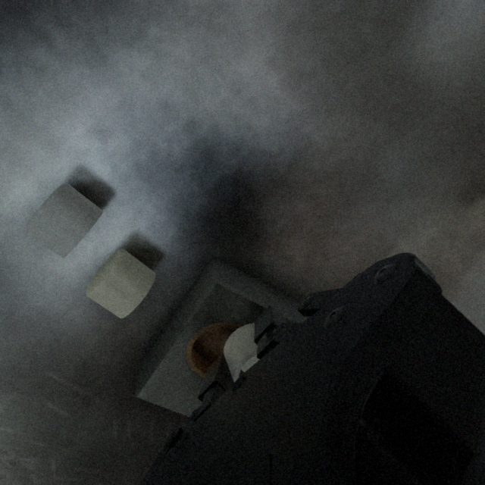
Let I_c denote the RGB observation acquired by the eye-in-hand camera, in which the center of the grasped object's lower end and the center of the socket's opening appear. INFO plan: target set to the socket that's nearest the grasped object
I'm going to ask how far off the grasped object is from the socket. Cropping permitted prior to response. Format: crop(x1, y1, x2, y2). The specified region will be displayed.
crop(170, 200, 350, 380)
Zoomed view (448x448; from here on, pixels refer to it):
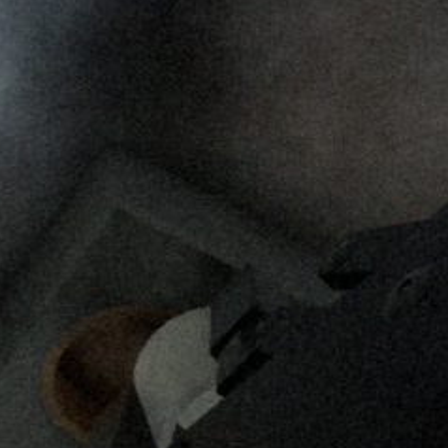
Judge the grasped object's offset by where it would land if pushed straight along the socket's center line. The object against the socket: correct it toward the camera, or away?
away
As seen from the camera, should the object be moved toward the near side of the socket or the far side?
far
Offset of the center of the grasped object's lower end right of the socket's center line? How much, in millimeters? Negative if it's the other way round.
10
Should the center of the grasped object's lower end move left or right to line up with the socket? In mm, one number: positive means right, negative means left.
-10
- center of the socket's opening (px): (131, 379)
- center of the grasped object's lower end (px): (200, 362)
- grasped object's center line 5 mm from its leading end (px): (211, 386)
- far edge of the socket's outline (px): (144, 439)
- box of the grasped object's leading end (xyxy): [132, 302, 265, 419]
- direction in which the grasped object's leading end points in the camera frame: [-0.27, -0.36, 0.89]
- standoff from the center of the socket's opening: 3 mm
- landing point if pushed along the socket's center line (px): (196, 347)
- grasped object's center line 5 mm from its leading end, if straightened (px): (206, 387)
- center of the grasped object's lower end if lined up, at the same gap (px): (133, 395)
